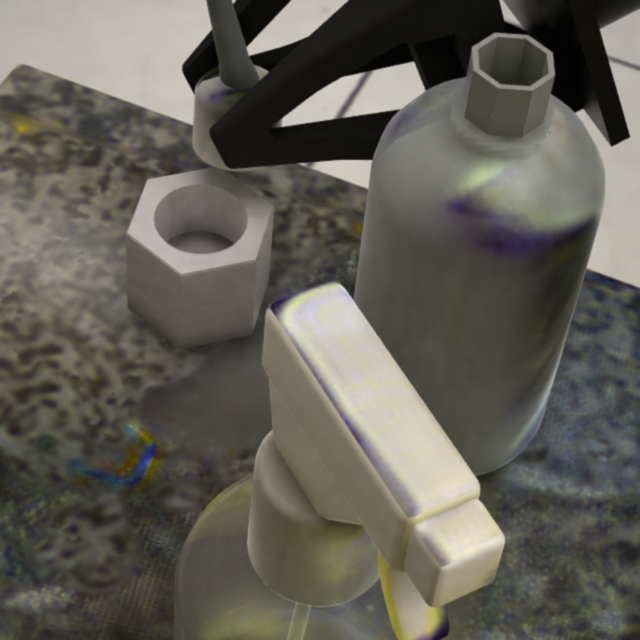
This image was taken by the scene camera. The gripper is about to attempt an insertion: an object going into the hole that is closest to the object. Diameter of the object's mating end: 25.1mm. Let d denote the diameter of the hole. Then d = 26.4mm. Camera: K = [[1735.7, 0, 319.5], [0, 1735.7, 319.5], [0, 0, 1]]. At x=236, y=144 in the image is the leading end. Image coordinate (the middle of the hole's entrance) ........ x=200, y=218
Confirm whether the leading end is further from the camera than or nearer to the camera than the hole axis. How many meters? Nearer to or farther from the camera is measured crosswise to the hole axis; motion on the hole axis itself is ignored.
Further, 0.0208 m
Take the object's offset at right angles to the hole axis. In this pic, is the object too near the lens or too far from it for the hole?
Too far
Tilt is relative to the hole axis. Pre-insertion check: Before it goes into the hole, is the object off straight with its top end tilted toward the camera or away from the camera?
Its top end is tilted 9° away from the camera.
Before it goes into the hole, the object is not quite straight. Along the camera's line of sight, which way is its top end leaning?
Away from the camera
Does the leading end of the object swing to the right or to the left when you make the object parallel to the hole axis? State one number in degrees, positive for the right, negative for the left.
1
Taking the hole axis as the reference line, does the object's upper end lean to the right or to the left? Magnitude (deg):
Right, 1°
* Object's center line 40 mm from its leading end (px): x=245, y=25
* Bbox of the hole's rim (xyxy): [153, 184, 247, 254]
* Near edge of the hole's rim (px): x=199, y=254
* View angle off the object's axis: 54°
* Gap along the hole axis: 0.0090 m
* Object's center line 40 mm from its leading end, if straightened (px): x=241, y=39
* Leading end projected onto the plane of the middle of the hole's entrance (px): x=235, y=166
